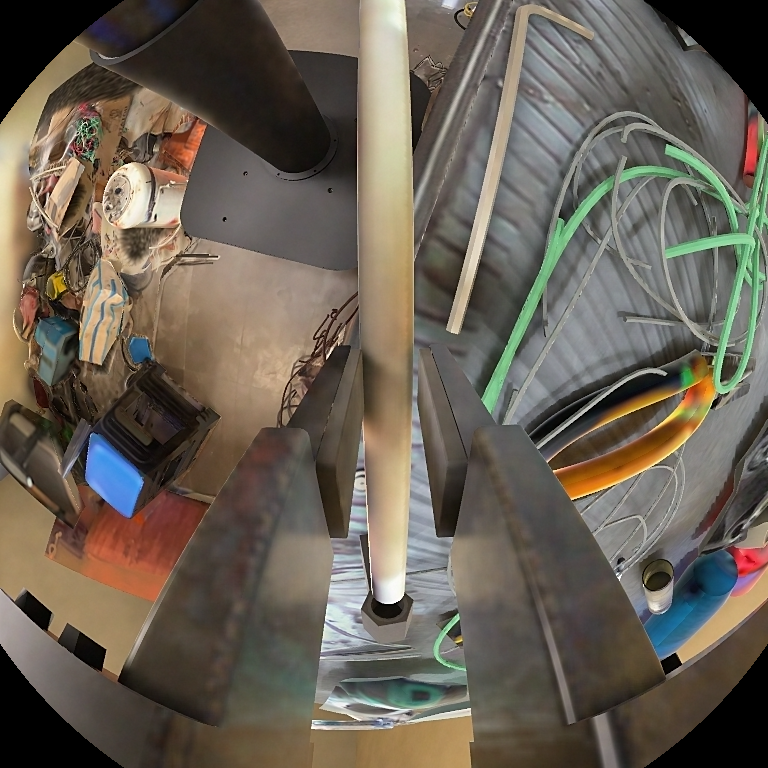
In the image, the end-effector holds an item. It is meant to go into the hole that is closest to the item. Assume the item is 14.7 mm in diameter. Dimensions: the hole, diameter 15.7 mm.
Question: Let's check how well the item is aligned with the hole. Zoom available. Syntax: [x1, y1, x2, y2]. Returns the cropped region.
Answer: [320, 510, 460, 650]
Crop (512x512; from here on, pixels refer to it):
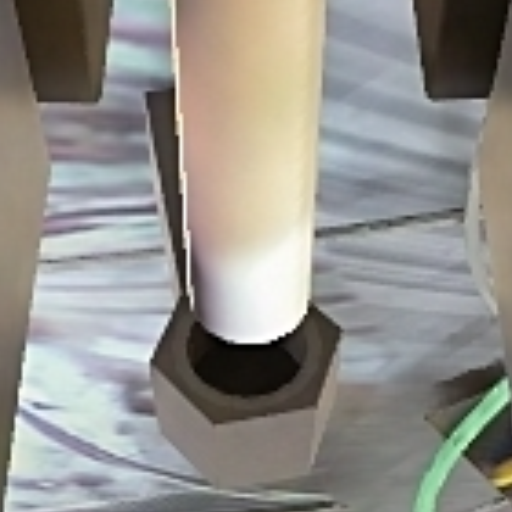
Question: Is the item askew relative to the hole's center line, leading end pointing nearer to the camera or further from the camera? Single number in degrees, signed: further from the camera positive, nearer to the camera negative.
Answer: -4.4
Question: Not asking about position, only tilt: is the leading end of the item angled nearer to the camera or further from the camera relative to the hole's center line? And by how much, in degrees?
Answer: Nearer, 4.4°
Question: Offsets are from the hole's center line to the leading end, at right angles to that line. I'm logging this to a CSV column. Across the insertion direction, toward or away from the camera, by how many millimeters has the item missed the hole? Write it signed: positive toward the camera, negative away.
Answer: -2
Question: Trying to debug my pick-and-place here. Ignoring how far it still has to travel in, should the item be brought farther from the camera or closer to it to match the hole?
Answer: Closer
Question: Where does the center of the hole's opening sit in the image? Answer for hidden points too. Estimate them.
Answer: (246, 346)
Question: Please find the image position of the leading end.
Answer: (249, 299)
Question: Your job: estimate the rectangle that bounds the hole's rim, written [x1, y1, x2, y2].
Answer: [186, 298, 307, 396]
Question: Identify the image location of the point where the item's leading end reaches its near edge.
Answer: (250, 347)
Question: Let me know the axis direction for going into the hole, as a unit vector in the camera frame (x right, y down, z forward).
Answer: [0.01, 0.92, 0.39]
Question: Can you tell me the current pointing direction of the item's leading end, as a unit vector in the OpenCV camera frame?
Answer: [0.01, 0.95, 0.32]
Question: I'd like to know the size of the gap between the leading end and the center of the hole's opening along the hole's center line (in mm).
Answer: 11 mm
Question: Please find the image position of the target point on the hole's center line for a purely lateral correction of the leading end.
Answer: (246, 309)
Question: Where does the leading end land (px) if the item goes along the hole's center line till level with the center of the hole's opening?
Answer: (249, 336)
